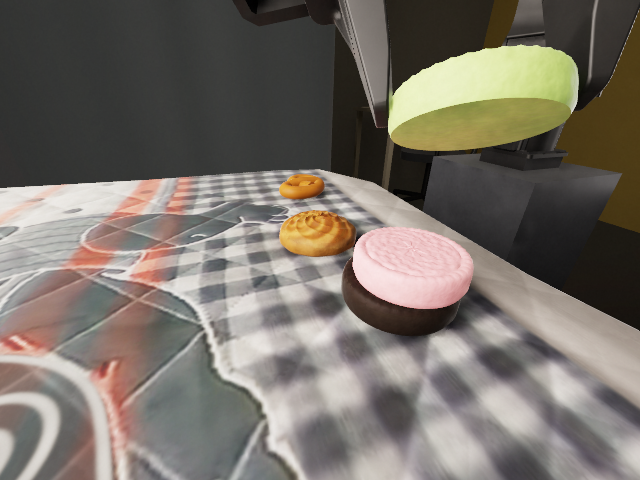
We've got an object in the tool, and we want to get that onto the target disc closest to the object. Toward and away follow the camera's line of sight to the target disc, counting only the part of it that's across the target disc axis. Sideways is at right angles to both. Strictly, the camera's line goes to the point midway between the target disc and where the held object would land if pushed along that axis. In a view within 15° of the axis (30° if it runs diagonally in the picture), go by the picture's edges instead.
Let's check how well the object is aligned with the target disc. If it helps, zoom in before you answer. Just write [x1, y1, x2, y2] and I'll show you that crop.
[260, 30, 600, 370]
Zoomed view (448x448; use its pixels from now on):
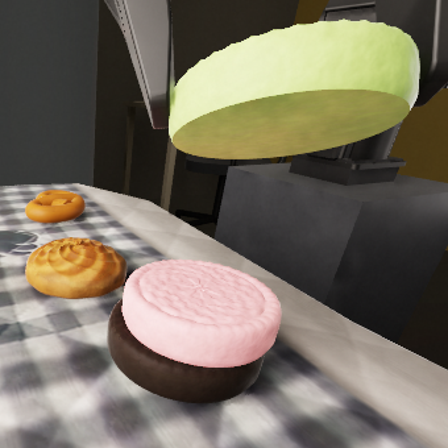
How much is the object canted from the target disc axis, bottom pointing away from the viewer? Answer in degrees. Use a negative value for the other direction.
-21
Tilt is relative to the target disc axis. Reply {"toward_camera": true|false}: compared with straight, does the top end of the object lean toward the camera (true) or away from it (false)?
{"toward_camera": false}
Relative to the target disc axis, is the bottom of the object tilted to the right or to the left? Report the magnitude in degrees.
right, 10 degrees
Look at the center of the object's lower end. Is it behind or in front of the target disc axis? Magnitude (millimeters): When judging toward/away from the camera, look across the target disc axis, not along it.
in front, 1.9 mm
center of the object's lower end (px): x=275, y=133
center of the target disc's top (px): x=200, y=287
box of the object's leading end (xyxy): [169, 87, 415, 159]
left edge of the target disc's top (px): x=129, y=272
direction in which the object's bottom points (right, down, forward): [-0.01, 1.00, 0.07]
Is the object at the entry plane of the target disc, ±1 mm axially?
no
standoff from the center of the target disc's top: 38.3 mm
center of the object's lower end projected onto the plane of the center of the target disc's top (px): x=234, y=298
